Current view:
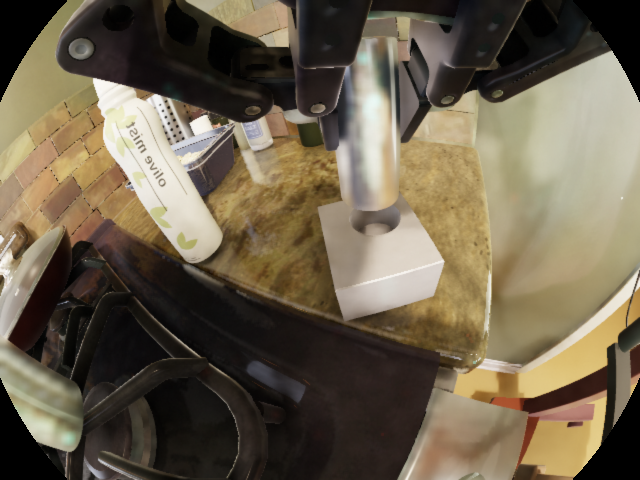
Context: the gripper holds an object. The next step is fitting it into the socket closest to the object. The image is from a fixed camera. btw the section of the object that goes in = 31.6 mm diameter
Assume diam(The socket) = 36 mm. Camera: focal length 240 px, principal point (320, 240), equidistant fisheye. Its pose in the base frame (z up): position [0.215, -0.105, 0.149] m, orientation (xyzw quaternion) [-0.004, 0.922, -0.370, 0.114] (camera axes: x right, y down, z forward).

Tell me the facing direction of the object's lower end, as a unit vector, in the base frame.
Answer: [0.05, 0.02, -1.00]
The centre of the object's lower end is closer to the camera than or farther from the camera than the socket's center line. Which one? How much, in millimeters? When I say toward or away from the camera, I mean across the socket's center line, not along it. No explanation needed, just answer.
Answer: 17.9 mm closer
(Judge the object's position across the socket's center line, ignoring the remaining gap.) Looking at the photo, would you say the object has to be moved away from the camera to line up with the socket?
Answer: Yes
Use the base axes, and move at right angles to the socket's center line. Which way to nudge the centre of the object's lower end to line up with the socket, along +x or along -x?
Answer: -x
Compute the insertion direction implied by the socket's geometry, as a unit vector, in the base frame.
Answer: [0.00, 0.00, -1.00]
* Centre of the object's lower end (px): (369, 193)
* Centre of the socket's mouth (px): (374, 216)
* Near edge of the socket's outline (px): (376, 235)
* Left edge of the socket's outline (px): (349, 218)
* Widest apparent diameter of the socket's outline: 51 px
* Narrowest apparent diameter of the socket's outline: 35 px
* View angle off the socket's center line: 48.7°
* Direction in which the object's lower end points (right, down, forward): [0.16, 0.70, 0.70]
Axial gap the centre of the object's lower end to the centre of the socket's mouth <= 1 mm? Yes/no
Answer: No
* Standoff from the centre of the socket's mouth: 32.4 mm
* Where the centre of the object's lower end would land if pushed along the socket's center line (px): (373, 235)
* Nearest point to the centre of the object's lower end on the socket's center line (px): (371, 176)
